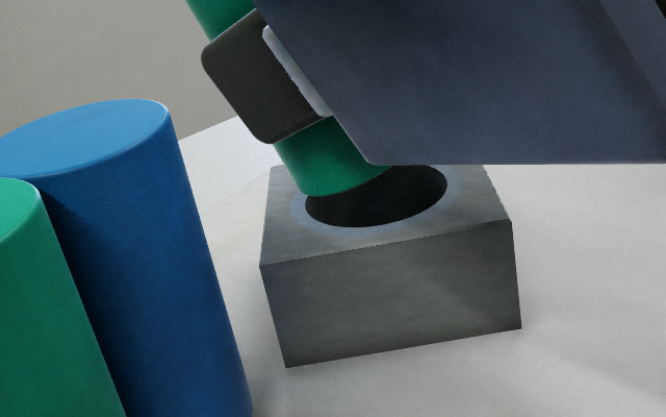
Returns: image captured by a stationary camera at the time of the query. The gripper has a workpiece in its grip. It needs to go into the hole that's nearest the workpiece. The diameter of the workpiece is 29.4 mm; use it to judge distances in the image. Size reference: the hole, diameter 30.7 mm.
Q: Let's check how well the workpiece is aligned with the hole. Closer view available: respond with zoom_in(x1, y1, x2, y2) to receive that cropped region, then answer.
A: zoom_in(260, 90, 540, 370)
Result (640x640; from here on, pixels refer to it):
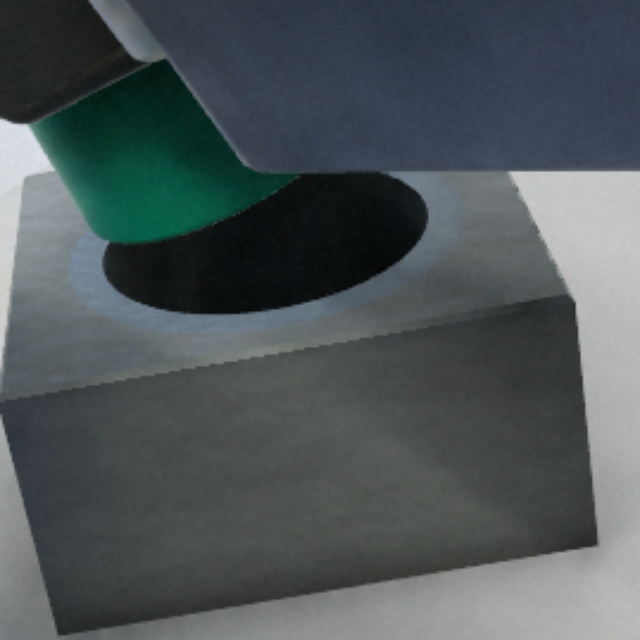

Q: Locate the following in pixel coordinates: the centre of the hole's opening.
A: (263, 234)

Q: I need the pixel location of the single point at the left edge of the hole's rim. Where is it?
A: (102, 263)

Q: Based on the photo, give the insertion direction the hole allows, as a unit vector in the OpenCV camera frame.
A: [0.18, 0.88, 0.43]

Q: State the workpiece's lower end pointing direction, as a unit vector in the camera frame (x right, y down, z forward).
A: [0.47, 0.79, 0.39]

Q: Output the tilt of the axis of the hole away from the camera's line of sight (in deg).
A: 65°

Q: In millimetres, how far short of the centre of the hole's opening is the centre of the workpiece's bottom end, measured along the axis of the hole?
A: 8.3 mm

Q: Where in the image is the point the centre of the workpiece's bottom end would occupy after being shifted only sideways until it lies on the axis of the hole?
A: (249, 154)

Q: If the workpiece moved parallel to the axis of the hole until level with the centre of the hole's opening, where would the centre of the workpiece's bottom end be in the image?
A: (243, 231)

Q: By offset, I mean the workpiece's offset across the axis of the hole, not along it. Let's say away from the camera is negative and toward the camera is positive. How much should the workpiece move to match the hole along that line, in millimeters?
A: +1.5 mm

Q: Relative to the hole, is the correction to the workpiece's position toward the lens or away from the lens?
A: Toward the lens

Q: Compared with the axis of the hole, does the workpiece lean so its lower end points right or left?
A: right

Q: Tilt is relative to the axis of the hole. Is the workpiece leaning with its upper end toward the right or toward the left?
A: Its upper end is leaning toward the left.
